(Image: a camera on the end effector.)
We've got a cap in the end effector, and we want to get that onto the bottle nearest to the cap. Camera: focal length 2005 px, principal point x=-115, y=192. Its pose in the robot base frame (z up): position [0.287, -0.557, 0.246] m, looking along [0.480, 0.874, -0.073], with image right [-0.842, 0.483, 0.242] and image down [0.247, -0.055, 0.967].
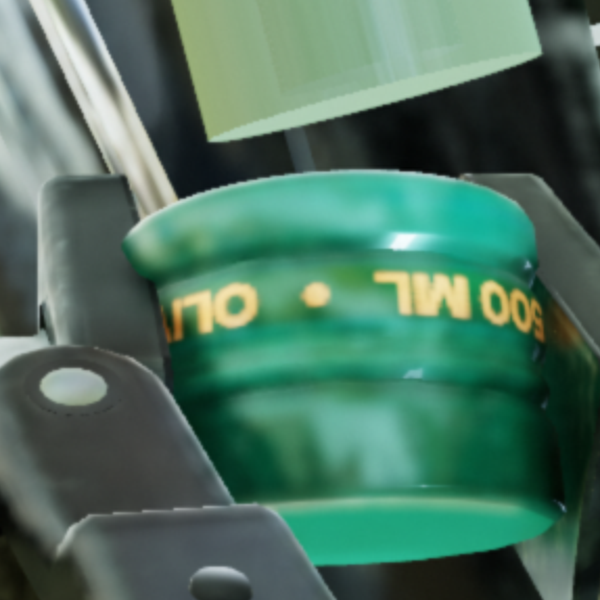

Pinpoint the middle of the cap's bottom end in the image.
x=320, y=232
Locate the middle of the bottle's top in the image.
x=372, y=98
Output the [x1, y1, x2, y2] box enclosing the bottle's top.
[207, 51, 540, 142]
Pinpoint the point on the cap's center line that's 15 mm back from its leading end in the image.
x=336, y=425
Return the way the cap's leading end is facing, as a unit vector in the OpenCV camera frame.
[-0.01, -0.94, 0.33]
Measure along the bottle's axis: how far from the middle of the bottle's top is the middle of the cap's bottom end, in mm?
9 mm
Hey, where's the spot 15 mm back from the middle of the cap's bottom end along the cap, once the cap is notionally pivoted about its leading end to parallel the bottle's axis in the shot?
x=371, y=424
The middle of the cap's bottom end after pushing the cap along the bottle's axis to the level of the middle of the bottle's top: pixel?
x=290, y=121
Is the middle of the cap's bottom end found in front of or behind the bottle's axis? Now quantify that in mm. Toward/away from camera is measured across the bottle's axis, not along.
Unclear from this view: somewhere between 5 mm in front and 6 mm behind. I'd look again from closer, or from another side.
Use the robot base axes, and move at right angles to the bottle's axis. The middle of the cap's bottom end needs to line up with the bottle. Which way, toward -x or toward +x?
-x
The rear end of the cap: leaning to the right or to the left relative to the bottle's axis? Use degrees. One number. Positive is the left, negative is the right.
9
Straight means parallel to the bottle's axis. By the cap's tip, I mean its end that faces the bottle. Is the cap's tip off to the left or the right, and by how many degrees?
The right, 9°
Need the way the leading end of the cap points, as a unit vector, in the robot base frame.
[-0.07, 0.34, -0.94]
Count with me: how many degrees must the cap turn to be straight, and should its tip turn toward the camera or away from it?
18 degrees, toward the camera.
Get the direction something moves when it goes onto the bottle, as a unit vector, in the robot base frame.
[0.00, 0.00, -1.00]
